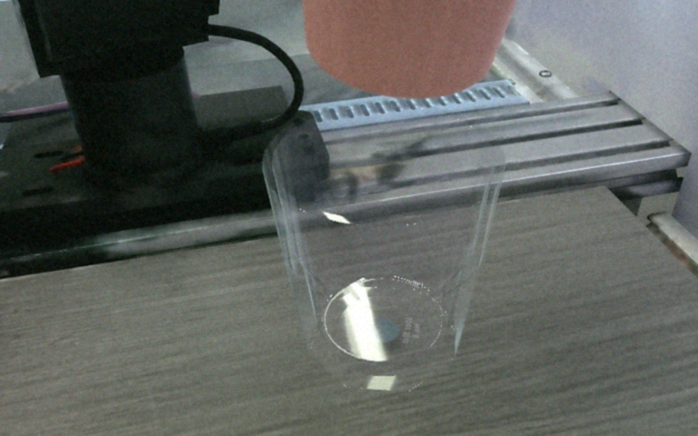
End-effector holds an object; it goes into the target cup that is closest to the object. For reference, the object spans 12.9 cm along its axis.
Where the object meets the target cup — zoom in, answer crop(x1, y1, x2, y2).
crop(160, 0, 580, 420)
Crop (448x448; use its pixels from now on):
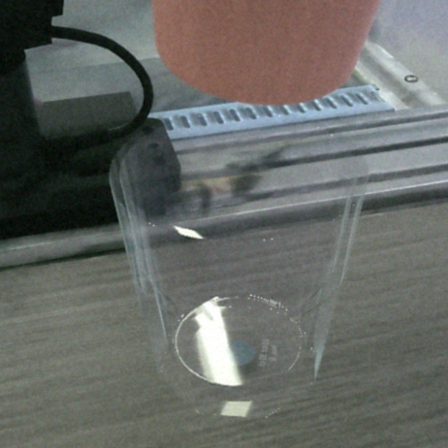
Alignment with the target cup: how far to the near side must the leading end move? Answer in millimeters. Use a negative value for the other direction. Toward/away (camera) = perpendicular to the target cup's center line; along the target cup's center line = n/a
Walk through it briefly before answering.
Leading end at x=254, y=53, target cup at x=237, y=164
Gap along the axis ≈ 34.1 mm
Pushed straight in, it lands at x=252, y=150
Its miss has a component of 14.5 px to the far side
Scale that way ≈ 1.51 px/mm
Offset = 14.5 / 1.51 = 9.6 mm
=> +9.6
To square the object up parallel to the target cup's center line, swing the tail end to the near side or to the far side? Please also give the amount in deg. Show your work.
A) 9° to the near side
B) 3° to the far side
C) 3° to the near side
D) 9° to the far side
Leading end at x=254, y=53
10 mm back along its center line: x=258, y=23
If it were straight, that would be at x=254, y=20
The difference has a component of 1.7 px to the near side
At about 1.14 px/mm, that's 1.7 / 1.14 = 1.5 mm
Its tail end leans asin(1.5 / 10) = 9° that way, so its leading end points to the far side
=> D
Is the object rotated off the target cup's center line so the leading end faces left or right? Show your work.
Leading end at x=254, y=53
10 mm back along its center line: x=258, y=23
If it were straight, that would be at x=254, y=20
The difference has a component of 3.9 px right
At about 3.36 px/mm, that's 3.9 / 3.36 = 1.2 mm
Its tail end leans asin(1.2 / 10) = 7° that way, so its leading end points left
=> Left
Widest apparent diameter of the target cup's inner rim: 238 px
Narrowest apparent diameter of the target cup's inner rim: 121 px
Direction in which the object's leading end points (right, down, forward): [-0.08, 0.71, 0.70]
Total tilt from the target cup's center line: 11°
